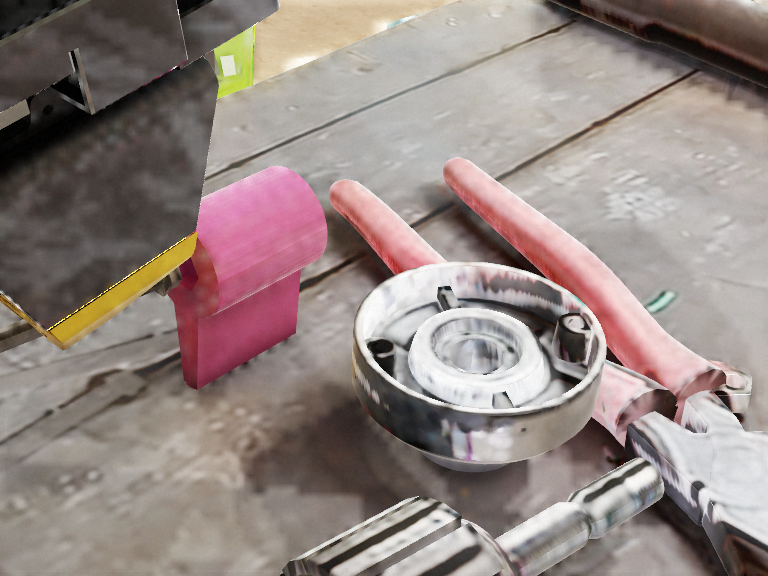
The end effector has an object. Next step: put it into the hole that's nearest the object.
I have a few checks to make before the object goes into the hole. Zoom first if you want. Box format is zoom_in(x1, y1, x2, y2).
zoom_in(130, 230, 230, 330)
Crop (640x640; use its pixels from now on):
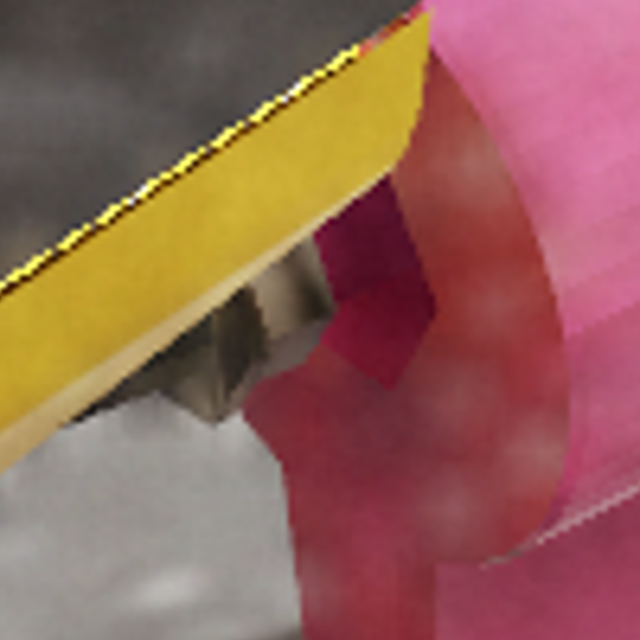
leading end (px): [275, 271]
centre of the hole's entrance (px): [338, 244]
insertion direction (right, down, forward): [0.68, -0.39, 0.62]
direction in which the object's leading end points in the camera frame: [0.67, -0.32, 0.66]
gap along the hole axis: 2.5 mm
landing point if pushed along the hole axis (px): [330, 245]
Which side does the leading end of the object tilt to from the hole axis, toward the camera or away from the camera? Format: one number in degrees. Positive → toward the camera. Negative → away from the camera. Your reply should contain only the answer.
-3
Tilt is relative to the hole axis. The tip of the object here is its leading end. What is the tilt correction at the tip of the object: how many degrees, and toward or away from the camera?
3° toward the camera
